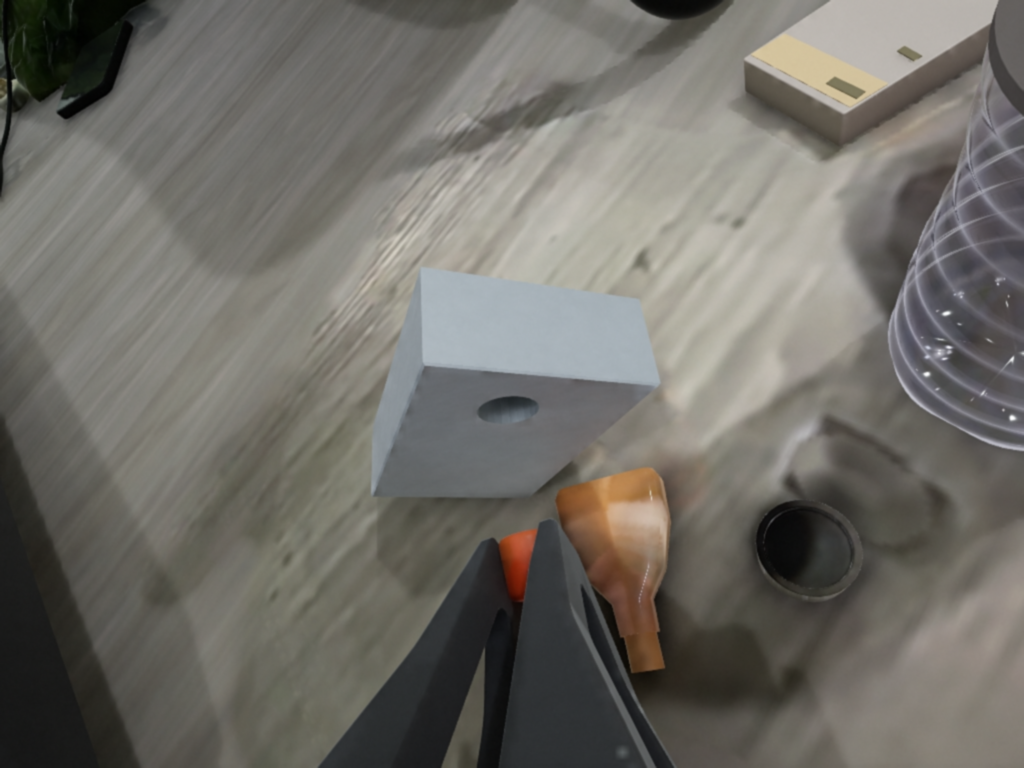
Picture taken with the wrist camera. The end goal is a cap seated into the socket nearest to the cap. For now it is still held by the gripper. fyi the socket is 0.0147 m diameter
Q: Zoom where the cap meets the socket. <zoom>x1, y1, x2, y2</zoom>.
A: <zoom>440, 340, 680, 580</zoom>
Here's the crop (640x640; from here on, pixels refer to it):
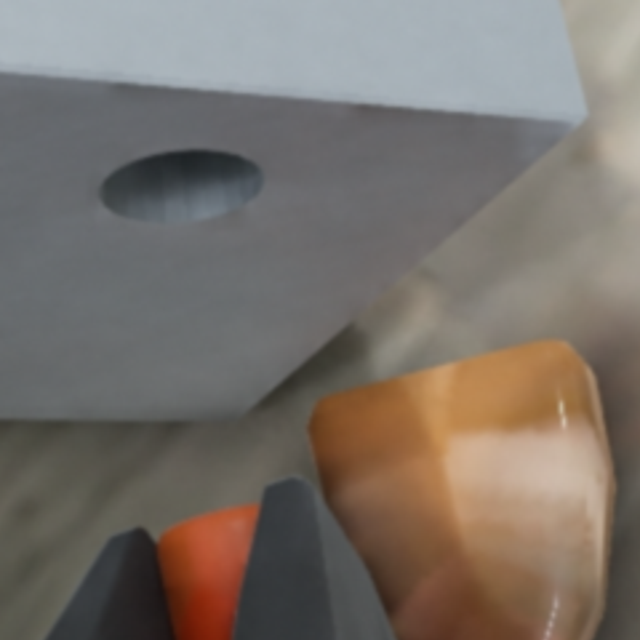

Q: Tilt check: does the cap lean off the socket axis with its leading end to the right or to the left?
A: Left

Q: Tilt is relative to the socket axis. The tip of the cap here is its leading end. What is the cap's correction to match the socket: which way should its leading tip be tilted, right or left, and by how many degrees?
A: Right, 6 degrees

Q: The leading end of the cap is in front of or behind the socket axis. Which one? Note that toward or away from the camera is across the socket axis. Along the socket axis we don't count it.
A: Behind

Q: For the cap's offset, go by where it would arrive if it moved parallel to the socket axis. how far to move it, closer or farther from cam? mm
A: closer, 7.9 mm
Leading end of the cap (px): [226, 520]
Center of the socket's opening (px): [182, 188]
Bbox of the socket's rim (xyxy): [99, 149, 265, 223]
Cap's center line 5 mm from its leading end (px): [239, 580]
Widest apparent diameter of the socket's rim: 167 px
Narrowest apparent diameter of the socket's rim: 72 px
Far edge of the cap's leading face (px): [227, 533]
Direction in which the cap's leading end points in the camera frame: [-0.20, -0.88, 0.43]
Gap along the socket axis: 27.7 mm
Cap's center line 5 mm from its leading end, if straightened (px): [232, 580]
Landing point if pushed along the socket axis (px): [194, 223]
